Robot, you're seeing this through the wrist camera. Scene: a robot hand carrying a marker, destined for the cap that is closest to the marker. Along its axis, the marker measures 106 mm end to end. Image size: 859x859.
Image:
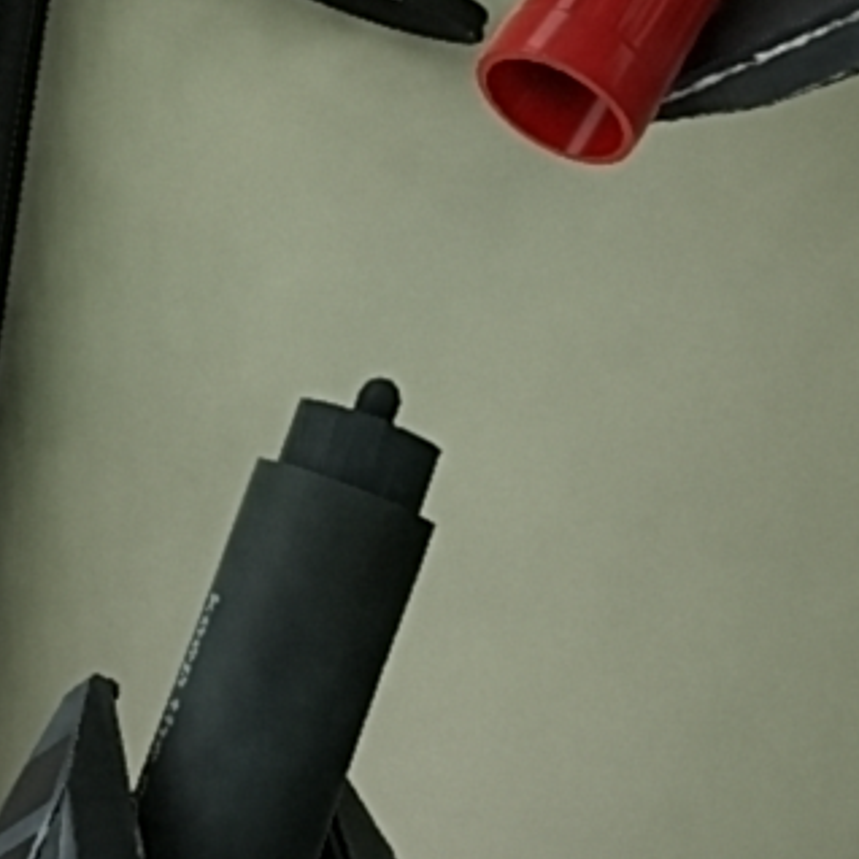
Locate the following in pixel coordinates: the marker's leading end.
(387, 378)
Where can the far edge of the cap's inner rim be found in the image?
(535, 138)
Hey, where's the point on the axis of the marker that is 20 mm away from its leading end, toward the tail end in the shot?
(318, 566)
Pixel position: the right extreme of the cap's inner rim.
(620, 149)
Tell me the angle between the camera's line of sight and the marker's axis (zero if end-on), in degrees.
80
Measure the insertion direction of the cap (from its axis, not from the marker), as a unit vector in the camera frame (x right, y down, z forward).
[0.54, -0.81, 0.23]
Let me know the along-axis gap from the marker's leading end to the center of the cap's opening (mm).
35.4
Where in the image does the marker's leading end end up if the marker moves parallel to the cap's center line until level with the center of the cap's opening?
(555, 108)
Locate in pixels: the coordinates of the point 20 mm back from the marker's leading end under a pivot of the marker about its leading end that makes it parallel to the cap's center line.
(281, 546)
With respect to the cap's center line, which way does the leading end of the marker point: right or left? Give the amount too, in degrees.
12° left
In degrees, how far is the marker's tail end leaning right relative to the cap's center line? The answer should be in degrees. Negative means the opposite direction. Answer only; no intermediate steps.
12
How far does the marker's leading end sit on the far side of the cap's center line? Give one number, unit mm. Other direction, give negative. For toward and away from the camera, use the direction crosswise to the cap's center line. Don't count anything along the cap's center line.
-0.4
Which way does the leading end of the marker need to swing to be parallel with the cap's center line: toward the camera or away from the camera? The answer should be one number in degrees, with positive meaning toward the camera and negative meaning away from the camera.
-3
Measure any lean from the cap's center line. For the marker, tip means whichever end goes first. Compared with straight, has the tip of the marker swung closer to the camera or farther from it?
closer
